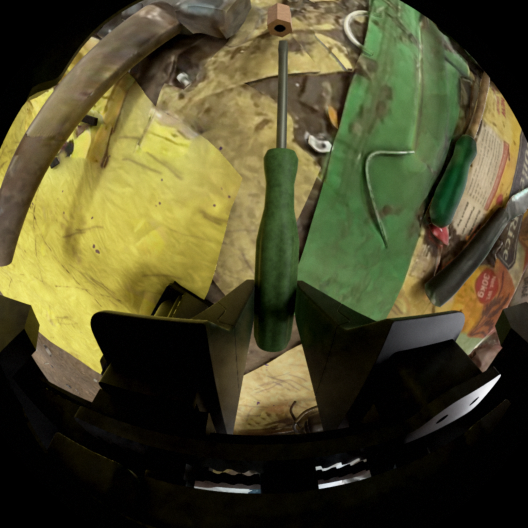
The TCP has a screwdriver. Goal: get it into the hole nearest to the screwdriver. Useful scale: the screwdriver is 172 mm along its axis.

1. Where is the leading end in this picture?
(283, 40)

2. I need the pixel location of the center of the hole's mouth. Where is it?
(279, 28)

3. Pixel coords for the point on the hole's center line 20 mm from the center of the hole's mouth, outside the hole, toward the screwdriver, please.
(279, 43)

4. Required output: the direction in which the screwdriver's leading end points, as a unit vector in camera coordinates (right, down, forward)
[0.04, -0.97, -0.24]

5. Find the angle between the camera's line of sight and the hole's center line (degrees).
30.0

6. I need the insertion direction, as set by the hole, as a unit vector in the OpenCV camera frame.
[0.04, -1.00, -0.05]

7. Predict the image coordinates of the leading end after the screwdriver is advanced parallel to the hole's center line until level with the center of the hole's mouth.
(282, 24)

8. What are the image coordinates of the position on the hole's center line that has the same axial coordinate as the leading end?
(279, 45)

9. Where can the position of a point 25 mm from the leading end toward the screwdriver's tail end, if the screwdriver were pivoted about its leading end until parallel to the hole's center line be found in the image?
(283, 65)

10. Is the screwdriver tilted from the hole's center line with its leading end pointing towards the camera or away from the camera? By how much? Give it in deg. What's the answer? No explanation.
11.0° towards

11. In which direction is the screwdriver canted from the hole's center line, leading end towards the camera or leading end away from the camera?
Towards

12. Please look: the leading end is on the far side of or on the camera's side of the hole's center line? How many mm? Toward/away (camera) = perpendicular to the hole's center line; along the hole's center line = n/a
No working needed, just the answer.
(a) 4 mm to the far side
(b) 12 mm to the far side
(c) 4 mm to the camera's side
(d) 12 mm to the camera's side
c

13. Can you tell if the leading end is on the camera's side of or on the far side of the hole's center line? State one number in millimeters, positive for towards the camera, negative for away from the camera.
4

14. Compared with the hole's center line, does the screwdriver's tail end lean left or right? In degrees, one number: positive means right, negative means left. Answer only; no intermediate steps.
-0.6

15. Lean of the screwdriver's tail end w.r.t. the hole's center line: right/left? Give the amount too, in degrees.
0.6° left
